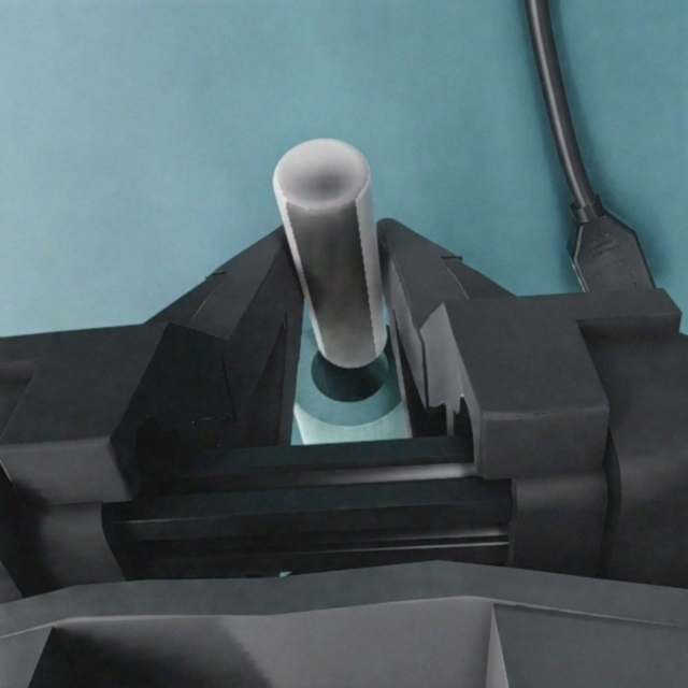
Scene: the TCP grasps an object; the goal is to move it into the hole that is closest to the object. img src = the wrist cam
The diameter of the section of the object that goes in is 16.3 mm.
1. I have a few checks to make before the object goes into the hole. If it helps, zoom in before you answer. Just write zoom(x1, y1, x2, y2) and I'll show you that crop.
zoom(190, 140, 520, 470)
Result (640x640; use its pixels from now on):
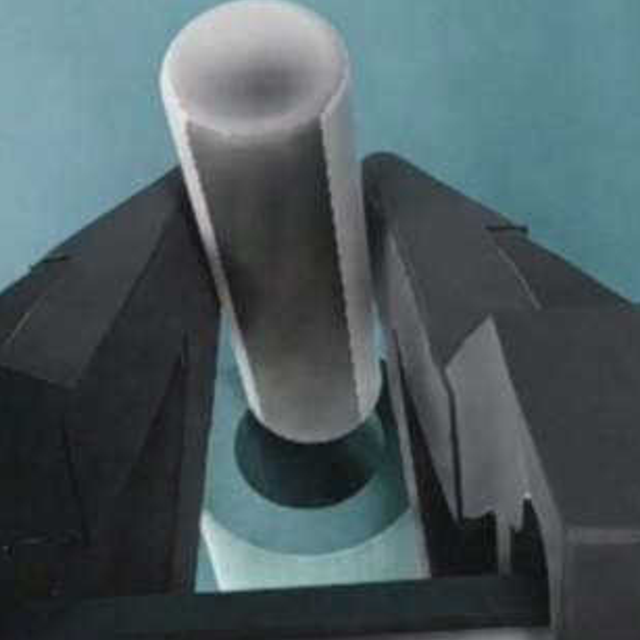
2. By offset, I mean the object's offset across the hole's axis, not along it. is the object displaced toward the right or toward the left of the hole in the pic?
toward the right
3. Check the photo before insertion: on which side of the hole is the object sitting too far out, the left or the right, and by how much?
The right, 2 mm
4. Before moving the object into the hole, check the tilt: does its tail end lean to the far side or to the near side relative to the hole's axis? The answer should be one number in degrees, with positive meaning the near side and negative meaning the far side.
3
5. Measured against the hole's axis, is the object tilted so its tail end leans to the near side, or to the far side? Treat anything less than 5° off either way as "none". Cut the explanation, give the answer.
none
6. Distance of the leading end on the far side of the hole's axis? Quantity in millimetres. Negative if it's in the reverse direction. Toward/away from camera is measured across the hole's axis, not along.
7
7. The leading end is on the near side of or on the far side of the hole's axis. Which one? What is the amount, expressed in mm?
7 mm to the far side
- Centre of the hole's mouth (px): [308, 443]
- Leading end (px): [314, 388]
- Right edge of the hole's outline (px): [383, 434]
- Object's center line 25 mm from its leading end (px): [295, 276]
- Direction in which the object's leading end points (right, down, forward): [0.09, 0.46, 0.88]
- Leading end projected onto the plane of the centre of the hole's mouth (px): [315, 393]
